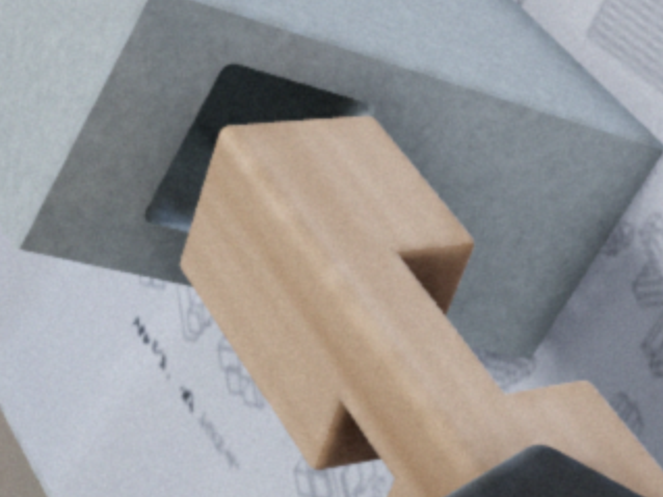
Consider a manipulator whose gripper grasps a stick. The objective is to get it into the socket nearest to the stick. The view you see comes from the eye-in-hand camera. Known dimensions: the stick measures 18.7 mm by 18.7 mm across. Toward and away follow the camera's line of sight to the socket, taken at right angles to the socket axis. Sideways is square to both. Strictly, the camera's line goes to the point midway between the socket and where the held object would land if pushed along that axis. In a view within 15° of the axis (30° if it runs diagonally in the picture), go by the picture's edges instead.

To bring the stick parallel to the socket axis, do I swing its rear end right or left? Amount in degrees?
Left, 0.4°

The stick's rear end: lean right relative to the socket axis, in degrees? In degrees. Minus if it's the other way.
0.4

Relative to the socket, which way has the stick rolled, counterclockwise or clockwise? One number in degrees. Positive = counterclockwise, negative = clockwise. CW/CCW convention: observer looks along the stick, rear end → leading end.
16.0

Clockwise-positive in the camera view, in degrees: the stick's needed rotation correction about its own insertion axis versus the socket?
16.0°

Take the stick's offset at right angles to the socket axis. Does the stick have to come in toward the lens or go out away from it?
out

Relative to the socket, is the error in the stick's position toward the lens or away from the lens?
Toward the lens

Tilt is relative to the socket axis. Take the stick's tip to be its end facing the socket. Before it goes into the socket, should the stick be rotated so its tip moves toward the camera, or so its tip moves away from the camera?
It should be rotated so its tip moves away from the camera.
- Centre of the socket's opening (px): (260, 162)
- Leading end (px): (274, 188)
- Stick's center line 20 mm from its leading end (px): (365, 314)
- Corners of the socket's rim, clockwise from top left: (226, 60), (378, 106), (291, 256), (140, 220)
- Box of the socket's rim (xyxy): [140, 60, 378, 256]
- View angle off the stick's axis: 49.1°
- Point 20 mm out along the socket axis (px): (337, 270)

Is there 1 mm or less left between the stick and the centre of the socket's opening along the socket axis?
No
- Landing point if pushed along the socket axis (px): (250, 155)
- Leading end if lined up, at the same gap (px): (284, 195)
